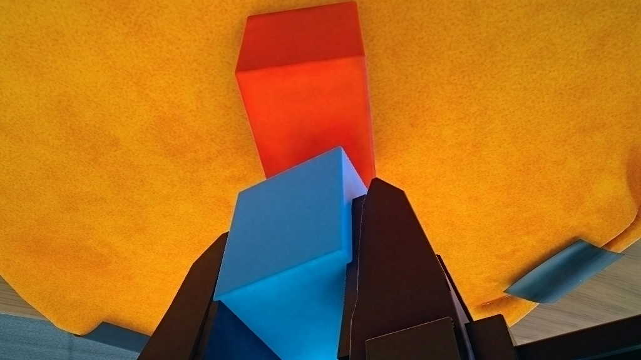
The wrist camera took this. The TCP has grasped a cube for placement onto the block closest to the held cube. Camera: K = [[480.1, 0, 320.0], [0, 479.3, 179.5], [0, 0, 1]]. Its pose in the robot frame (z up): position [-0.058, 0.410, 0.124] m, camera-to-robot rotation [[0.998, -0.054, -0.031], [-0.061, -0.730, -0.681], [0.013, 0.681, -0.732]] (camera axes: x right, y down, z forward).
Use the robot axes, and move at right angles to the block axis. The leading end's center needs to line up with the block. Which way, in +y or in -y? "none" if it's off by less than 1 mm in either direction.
none

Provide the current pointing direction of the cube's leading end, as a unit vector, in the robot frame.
[0.02, -0.09, -1.00]

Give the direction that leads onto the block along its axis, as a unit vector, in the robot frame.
[0.00, 0.00, -1.00]

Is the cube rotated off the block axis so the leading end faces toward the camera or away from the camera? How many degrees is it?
5 degrees away

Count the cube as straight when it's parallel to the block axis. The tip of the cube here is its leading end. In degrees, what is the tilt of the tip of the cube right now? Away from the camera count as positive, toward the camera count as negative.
+5°

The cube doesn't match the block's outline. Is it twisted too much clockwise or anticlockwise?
anticlockwise

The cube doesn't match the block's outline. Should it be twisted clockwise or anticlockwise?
clockwise

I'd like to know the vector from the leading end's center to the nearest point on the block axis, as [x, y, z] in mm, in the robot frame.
[0.0, 0.0, 0.0]

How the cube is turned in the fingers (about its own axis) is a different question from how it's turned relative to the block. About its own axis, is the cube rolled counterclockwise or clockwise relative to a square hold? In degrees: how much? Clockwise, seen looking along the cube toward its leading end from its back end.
0 degrees

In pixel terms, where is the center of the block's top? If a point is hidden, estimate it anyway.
(318, 164)

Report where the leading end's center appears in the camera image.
(319, 215)

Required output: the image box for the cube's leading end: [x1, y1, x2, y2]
[234, 144, 397, 271]

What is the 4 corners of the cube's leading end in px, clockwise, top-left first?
(234, 189), (341, 144), (397, 238), (301, 271)

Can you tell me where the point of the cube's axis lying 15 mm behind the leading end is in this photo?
(317, 264)

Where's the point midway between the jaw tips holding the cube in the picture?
(311, 234)

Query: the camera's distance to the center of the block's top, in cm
12.3 cm

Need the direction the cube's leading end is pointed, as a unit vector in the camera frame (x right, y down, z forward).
[0.02, -0.62, 0.79]

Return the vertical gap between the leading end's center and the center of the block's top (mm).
18

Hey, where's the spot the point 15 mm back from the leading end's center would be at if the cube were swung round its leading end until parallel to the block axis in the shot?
(319, 268)

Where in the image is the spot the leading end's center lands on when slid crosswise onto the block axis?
(318, 215)

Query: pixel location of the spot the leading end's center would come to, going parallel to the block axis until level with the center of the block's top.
(318, 164)
